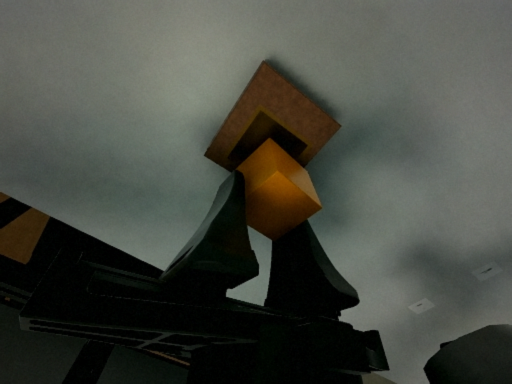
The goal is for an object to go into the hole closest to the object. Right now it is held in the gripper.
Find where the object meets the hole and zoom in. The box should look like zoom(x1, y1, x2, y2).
zoom(160, 60, 340, 240)
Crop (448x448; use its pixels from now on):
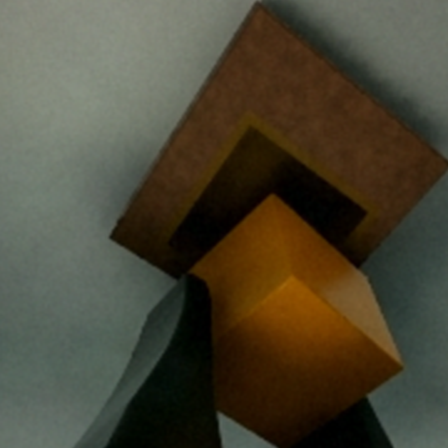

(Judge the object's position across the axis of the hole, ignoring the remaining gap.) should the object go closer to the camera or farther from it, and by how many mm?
closer to the camera, 14.6 mm

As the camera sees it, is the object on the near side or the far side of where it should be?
the far side

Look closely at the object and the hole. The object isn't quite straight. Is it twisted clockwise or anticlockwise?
clockwise

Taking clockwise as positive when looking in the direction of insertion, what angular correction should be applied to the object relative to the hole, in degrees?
-9°

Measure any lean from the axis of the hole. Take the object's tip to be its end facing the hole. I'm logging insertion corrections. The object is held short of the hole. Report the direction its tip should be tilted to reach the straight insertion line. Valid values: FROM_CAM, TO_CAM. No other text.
FROM_CAM

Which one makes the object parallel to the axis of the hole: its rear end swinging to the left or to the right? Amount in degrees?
Left, 3°

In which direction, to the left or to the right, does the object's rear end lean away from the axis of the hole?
Right

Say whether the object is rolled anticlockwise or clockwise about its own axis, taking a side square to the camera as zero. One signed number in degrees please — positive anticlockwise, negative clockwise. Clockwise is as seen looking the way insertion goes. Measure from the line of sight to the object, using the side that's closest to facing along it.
+35
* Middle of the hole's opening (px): [265, 228]
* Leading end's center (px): [270, 281]
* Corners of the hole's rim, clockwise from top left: [250, 123], [369, 212], [278, 316], [165, 244]
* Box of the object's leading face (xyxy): [171, 190, 367, 355]
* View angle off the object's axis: 35°
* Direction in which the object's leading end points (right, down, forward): [-0.06, -0.62, 0.78]
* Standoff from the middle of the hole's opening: 4.2 mm
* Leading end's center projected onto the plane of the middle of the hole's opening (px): [269, 275]
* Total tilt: 8°
